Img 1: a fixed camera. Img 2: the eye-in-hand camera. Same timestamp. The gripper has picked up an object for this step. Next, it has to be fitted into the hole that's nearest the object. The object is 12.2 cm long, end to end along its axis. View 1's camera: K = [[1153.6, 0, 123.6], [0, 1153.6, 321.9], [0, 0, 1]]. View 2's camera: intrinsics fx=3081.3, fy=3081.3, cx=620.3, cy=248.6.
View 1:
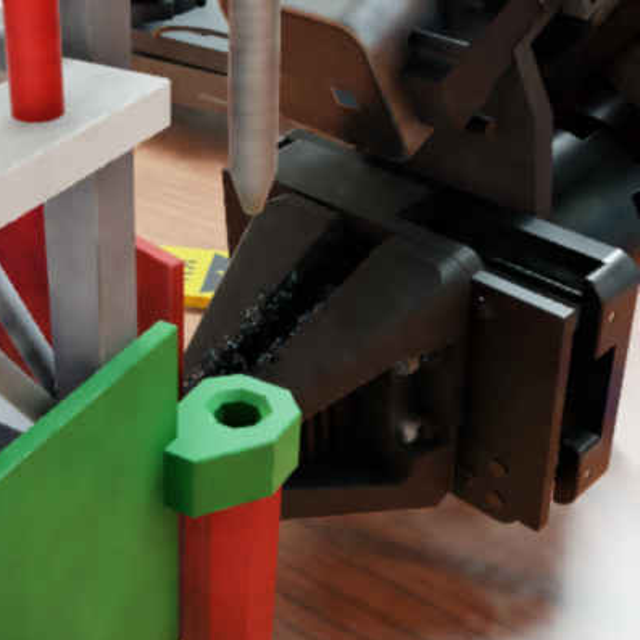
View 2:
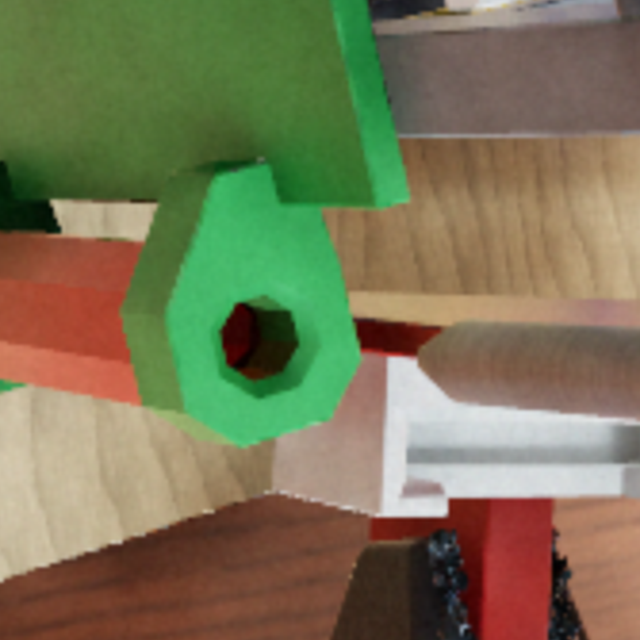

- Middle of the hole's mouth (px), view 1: [237, 408]
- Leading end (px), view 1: [252, 212]
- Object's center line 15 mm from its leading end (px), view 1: [253, 99]
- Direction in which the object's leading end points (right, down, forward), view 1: [0.05, 0.85, 0.53]
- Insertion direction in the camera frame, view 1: [0.02, 0.85, 0.52]
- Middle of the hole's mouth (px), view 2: [265, 338]
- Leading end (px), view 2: [429, 358]
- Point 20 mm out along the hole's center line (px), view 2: [376, 352]
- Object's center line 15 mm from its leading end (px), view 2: [534, 366]
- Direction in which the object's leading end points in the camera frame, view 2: [-0.53, 0.00, 0.85]
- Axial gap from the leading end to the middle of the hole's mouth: 31.6 mm
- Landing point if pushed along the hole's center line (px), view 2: [248, 336]
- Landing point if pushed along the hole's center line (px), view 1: [244, 413]
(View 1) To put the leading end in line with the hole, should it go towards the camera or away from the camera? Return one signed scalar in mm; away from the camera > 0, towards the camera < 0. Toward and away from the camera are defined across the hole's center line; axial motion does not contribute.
1.2
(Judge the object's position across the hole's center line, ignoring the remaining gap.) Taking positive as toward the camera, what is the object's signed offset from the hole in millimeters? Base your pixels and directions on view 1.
+1.2 mm
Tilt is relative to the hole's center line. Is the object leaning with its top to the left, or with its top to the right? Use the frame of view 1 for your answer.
Top to the left
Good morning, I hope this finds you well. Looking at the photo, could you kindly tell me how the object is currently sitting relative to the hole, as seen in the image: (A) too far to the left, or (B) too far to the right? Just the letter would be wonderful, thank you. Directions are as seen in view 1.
B
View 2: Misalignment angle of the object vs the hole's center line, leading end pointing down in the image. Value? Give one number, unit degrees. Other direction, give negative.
1.4
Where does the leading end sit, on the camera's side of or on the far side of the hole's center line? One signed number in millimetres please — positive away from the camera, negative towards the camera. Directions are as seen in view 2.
-1.6
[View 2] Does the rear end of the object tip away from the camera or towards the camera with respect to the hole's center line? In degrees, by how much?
0.7 degrees away
